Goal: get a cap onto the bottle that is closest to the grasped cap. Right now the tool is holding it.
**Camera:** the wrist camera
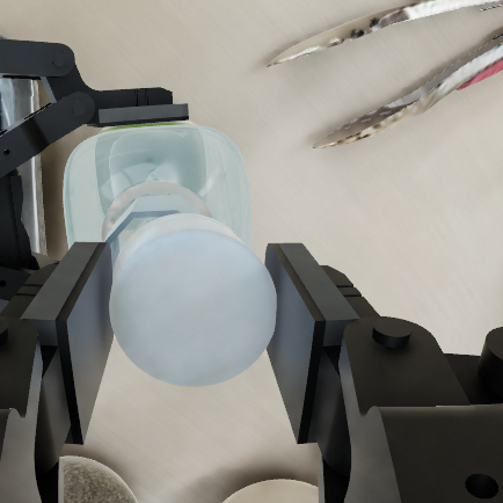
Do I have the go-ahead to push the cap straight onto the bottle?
Not yet. Swing the cap's rear end 5° farther from the camera, pivoting on its leading end. Move the cap 7 mm left and 2 mm closer to the camera. Then push it straight on.
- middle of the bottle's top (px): x=157, y=264
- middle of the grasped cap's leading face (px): x=184, y=284
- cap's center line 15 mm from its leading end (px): x=184, y=307
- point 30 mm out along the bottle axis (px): x=146, y=323
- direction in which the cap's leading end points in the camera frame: [-0.03, -0.15, 0.99]
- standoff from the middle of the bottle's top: 6 mm
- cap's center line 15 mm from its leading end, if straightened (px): x=184, y=313
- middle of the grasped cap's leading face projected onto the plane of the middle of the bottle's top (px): x=185, y=274
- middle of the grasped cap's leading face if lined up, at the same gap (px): x=155, y=274
